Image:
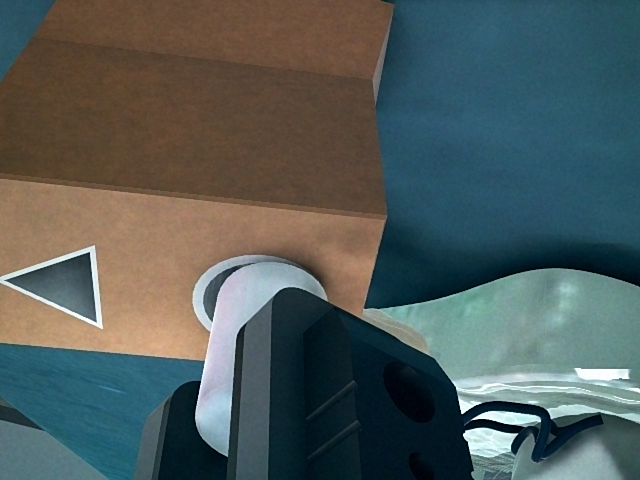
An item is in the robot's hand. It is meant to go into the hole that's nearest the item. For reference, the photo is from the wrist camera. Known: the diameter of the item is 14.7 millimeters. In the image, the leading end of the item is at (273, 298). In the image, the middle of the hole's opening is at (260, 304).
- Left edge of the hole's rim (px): (202, 300)
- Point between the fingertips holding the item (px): (280, 427)
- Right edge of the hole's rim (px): (317, 309)
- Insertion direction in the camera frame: [0.00, -0.65, 0.76]
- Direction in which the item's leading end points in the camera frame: [0.03, -0.65, 0.76]
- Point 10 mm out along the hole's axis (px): (255, 361)
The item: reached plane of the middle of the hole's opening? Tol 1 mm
Yes
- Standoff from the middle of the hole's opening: 0.7 mm
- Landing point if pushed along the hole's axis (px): (273, 294)
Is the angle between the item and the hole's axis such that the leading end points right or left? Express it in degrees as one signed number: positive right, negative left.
1
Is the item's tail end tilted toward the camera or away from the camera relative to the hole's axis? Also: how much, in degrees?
0°
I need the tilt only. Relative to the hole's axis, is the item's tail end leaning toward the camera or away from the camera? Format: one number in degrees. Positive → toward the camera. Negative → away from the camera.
0
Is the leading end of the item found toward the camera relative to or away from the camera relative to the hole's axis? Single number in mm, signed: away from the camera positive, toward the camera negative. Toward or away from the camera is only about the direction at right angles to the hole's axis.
-2.2
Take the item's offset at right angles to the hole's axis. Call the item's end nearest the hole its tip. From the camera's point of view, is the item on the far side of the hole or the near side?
The near side
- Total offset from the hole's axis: 2.8 mm
